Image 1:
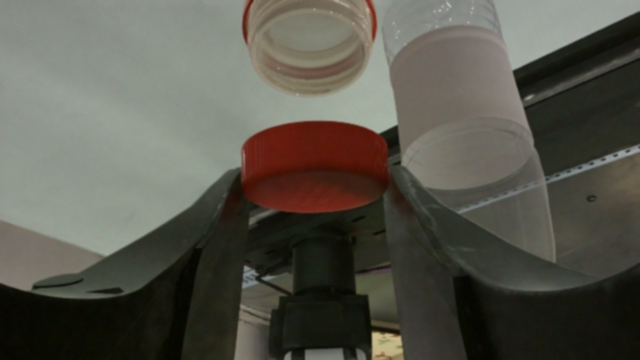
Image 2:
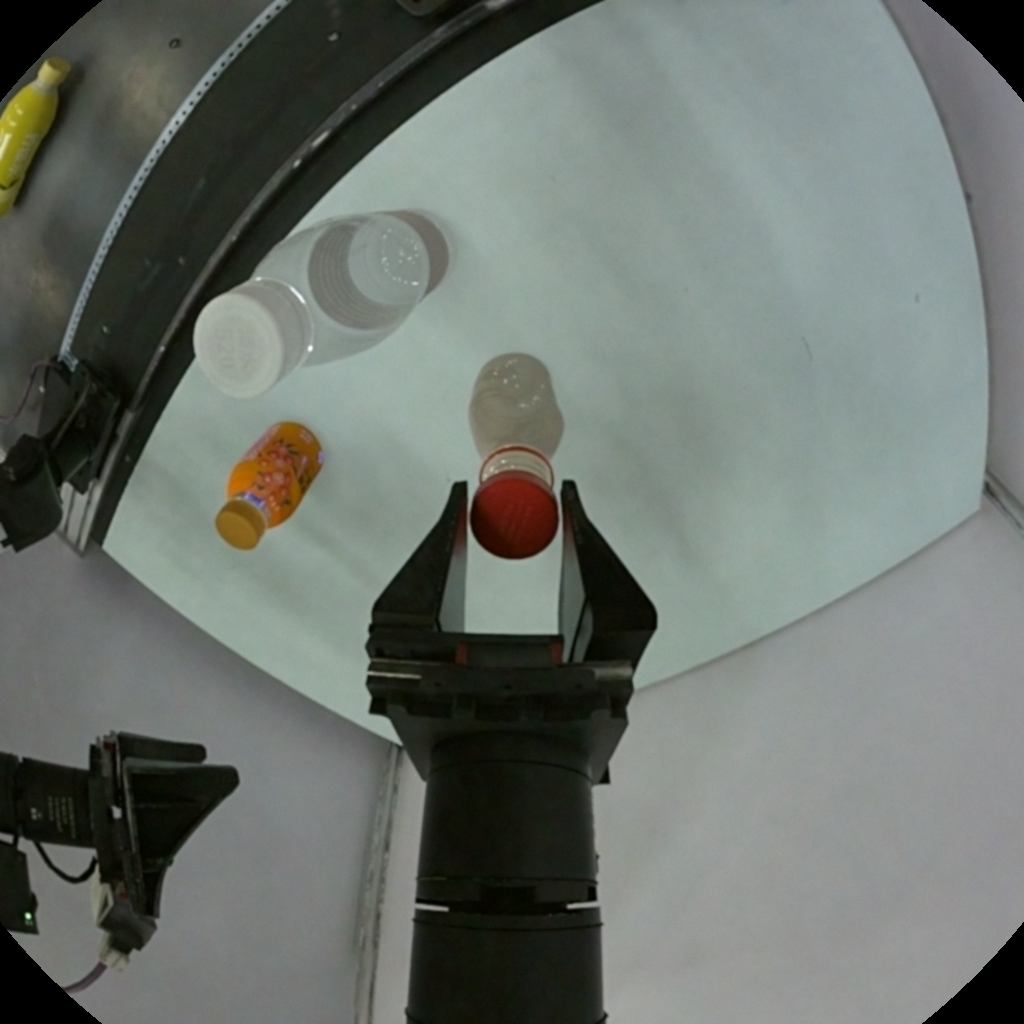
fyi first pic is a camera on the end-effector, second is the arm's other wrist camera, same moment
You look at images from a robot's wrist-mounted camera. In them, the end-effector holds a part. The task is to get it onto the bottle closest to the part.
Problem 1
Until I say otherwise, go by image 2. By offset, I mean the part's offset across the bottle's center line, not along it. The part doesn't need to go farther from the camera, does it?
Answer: Yes, it does.
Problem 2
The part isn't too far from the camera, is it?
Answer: No, it isn't.
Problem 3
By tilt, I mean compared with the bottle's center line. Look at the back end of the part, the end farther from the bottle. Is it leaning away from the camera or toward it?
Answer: Toward it
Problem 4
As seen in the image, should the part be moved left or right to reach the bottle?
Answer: Right
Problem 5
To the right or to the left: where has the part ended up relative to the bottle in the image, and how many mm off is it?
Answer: To the left, 1 mm
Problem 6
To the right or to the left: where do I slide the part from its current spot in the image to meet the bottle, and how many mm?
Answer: To the right, 1 mm
